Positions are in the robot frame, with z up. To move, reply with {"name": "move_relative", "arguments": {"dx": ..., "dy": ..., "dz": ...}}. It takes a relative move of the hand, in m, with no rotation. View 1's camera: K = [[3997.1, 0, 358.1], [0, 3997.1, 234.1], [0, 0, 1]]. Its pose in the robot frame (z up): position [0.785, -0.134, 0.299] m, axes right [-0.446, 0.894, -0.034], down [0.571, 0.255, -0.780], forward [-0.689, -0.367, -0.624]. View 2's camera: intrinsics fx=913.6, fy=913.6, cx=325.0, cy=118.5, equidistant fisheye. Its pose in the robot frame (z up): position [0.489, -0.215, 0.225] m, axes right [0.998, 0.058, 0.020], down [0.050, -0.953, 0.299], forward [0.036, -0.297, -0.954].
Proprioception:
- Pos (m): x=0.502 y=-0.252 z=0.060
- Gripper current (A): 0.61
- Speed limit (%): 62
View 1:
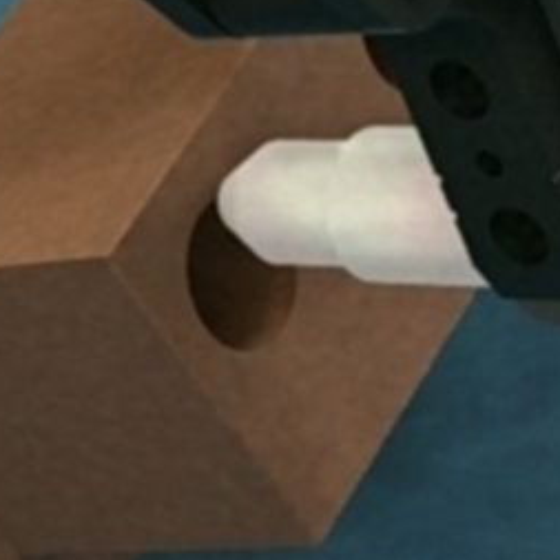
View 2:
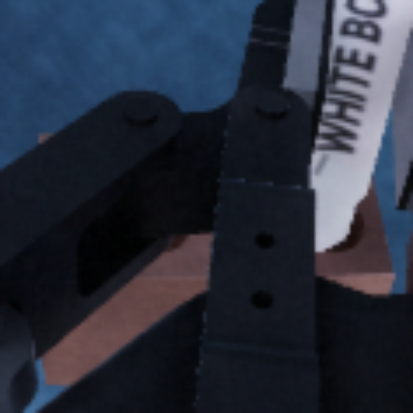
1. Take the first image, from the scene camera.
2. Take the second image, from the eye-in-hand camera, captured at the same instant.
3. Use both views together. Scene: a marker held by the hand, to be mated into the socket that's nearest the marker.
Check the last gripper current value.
0.61 A
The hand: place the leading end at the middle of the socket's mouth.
{"name": "move_relative", "arguments": {"dx": 0.003, "dy": 0.002, "dz": -0.007}}
